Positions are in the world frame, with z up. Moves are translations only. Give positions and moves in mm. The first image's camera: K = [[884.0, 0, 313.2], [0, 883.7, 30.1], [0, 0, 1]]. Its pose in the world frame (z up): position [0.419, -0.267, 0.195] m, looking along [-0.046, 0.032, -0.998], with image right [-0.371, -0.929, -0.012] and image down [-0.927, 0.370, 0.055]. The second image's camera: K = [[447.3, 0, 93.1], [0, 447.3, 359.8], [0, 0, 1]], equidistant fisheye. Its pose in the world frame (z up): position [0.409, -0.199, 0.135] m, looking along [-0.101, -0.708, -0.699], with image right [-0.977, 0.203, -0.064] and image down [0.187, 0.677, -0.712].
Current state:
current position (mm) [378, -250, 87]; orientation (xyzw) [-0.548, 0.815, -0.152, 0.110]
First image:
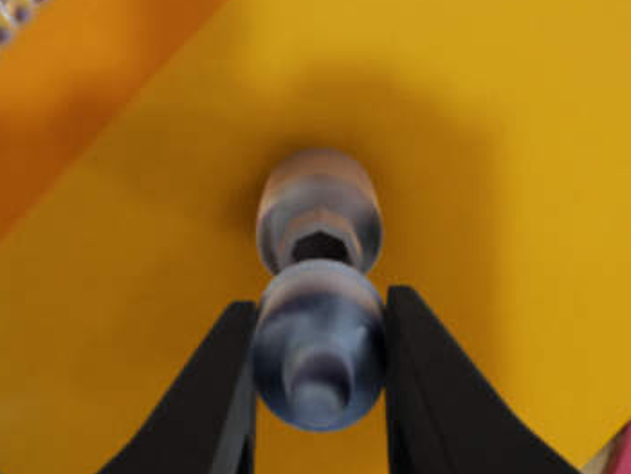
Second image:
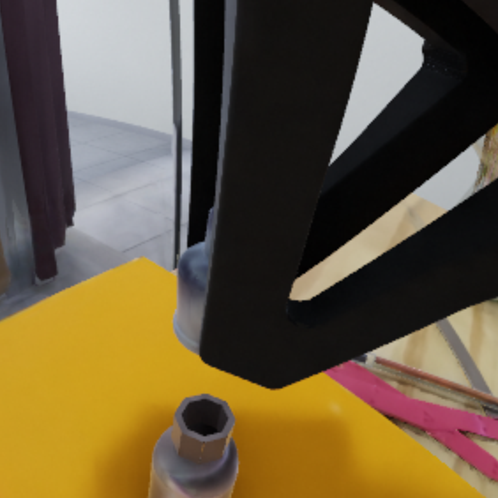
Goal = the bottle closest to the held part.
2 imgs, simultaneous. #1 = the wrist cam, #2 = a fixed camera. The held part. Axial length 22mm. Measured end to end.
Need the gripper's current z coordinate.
87
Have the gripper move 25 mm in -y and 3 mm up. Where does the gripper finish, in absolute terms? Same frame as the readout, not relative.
[378, -275, 90]
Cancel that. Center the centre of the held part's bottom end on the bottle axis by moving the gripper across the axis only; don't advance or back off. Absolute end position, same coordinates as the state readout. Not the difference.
[379, -250, 87]
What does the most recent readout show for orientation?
[-0.548, 0.815, -0.152, 0.110]
